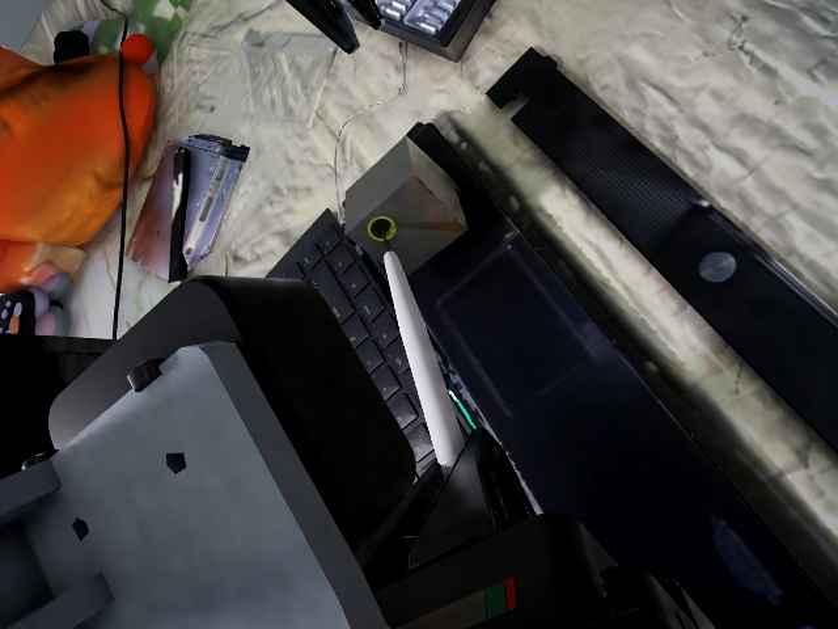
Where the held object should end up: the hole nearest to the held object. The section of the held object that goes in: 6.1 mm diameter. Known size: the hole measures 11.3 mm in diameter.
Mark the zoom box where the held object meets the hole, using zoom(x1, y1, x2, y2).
zoom(310, 170, 450, 310)
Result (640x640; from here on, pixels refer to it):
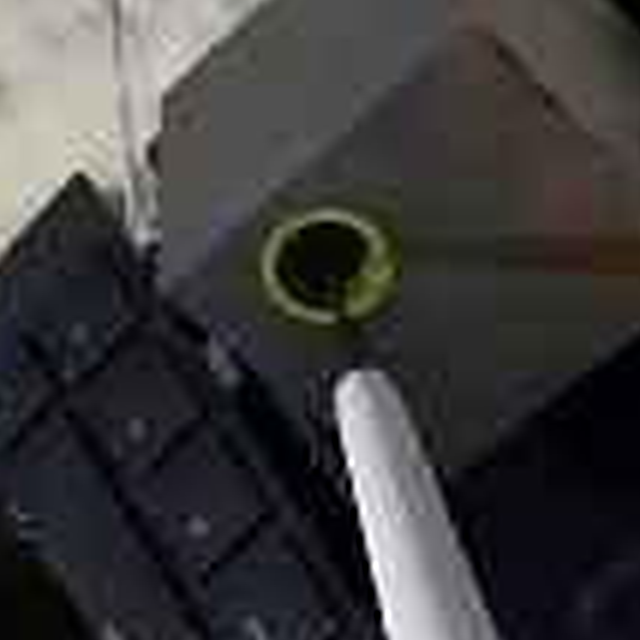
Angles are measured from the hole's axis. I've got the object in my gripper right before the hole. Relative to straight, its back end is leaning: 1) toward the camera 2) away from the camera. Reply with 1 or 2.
2
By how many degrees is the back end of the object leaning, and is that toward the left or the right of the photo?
8°, toward the right.
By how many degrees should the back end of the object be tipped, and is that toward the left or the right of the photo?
8°, toward the left.
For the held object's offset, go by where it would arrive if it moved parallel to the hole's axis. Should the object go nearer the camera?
No
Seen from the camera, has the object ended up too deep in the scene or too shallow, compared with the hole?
Too shallow
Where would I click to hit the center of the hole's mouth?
(326, 266)
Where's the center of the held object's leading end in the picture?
(323, 261)
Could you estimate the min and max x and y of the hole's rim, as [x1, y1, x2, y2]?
[273, 221, 379, 310]
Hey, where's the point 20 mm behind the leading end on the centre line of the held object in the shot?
(364, 393)
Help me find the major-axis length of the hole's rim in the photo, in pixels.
105
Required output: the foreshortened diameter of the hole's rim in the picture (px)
89
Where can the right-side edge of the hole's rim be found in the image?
(379, 262)
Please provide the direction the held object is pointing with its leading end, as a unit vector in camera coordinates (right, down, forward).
[-0.25, -0.76, 0.59]
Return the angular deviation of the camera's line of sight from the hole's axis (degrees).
33
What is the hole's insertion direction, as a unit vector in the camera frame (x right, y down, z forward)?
[-0.11, -0.69, 0.72]
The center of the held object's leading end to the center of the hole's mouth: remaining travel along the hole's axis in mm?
1.6 mm
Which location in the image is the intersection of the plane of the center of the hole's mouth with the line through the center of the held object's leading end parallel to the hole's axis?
(323, 253)
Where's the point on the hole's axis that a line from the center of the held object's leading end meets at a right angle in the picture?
(327, 275)
